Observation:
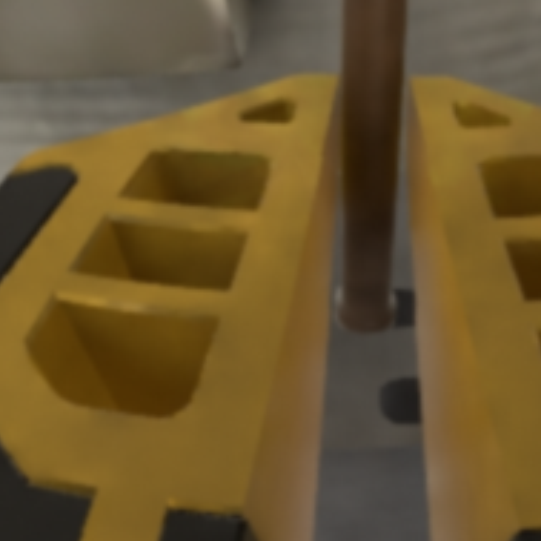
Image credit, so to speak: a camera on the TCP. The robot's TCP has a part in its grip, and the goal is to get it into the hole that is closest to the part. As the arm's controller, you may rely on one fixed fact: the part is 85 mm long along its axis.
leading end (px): (365, 314)
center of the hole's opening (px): (412, 400)
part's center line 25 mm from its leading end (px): (368, 201)
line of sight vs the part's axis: 35°
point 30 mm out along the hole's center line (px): (421, 266)
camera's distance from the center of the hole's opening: 13.9 cm
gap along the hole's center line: 20.4 mm
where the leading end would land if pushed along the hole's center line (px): (364, 400)
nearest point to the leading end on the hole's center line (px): (418, 314)
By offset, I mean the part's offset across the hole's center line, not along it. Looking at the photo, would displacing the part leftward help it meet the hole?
No
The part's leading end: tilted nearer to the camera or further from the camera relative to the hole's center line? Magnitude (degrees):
10° further
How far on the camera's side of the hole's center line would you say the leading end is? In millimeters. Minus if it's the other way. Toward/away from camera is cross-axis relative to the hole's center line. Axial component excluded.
0.3
